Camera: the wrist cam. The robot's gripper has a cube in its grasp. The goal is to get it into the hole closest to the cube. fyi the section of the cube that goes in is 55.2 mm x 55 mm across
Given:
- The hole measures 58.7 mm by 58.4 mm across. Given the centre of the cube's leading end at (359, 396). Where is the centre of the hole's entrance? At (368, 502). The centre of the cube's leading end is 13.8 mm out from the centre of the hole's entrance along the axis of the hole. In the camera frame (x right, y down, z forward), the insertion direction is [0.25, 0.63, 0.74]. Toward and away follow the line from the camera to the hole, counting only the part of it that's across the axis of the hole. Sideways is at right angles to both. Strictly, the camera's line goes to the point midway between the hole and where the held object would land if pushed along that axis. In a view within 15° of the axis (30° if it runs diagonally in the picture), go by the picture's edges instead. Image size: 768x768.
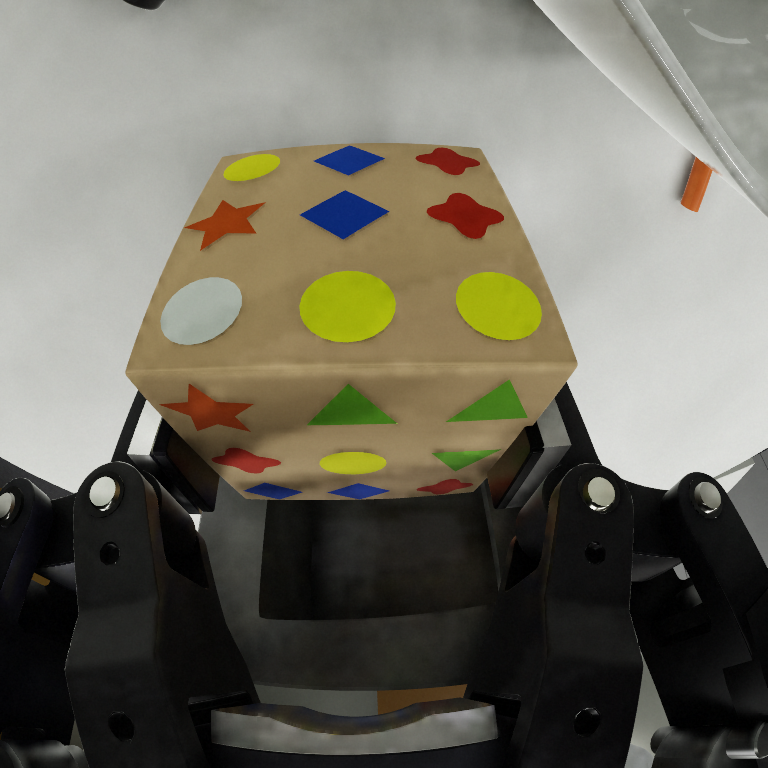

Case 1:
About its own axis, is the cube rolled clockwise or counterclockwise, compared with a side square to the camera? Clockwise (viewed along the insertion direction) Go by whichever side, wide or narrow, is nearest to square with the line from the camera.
Clockwise

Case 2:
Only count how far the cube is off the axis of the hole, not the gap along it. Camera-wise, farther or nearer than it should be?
Farther

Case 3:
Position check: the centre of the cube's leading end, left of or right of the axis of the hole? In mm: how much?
11.6 mm right

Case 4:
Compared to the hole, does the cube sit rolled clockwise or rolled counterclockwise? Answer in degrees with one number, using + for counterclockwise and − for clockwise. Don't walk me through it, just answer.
-1.2

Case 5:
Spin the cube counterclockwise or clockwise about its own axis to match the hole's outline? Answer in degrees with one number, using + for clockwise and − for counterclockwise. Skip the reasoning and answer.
-1.2

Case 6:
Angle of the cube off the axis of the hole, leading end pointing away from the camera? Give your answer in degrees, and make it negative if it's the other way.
15.5

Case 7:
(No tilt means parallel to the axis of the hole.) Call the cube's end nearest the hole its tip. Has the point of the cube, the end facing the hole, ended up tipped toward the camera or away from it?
Away from it
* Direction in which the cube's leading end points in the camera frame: [0.00, 0.51, 0.86]
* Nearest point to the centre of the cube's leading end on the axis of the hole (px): (350, 478)
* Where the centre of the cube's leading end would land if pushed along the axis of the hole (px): (374, 426)
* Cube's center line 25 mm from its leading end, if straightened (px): (324, 325)
